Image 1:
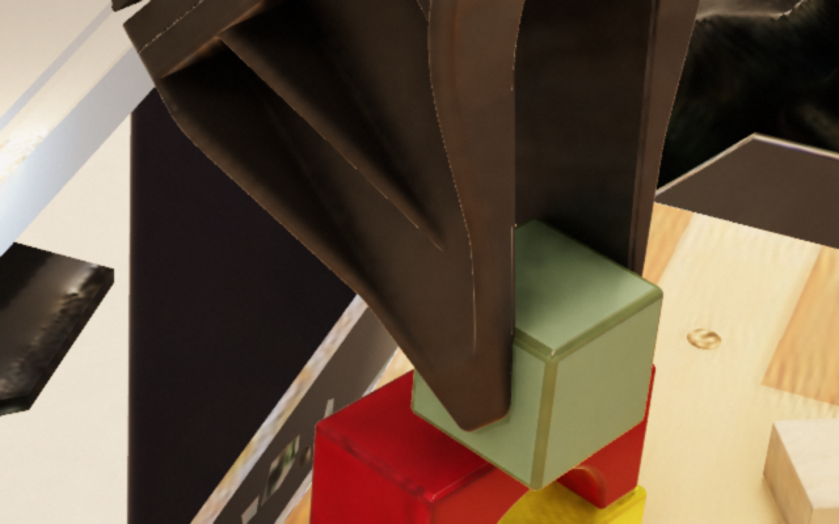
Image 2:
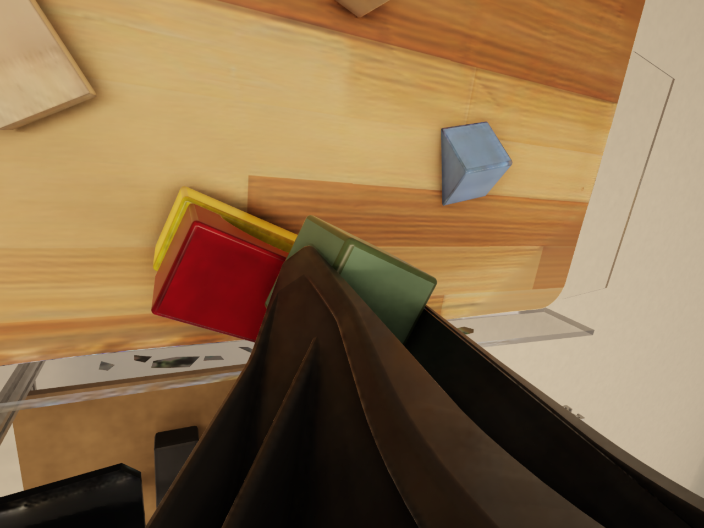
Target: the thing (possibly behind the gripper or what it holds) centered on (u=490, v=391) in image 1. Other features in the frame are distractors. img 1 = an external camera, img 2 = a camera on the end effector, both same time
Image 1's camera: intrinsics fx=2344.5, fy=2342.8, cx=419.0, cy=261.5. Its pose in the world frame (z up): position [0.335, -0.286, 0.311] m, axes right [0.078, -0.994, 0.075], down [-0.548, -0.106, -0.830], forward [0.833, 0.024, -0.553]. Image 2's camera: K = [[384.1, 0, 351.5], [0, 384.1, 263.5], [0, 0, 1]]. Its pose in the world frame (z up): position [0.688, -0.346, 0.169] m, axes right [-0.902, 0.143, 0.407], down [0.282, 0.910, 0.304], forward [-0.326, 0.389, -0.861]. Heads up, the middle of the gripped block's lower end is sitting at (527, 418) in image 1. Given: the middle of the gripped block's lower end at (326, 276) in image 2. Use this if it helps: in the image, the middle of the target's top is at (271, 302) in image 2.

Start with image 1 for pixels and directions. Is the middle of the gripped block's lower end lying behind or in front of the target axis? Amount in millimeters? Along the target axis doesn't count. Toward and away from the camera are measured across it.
16.6 mm in front

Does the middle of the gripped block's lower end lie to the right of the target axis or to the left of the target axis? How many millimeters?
6.9 mm right

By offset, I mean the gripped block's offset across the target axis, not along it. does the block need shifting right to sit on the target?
no

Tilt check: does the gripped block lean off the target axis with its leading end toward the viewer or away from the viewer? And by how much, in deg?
1° away
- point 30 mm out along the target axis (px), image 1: (506, 252)
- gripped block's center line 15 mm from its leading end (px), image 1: (535, 348)
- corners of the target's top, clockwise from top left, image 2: (194, 219), (368, 292), (330, 365), (149, 315)
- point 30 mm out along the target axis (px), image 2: (299, 350)
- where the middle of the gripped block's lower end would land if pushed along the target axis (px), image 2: (318, 268)
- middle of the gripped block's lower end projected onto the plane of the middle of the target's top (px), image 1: (522, 452)
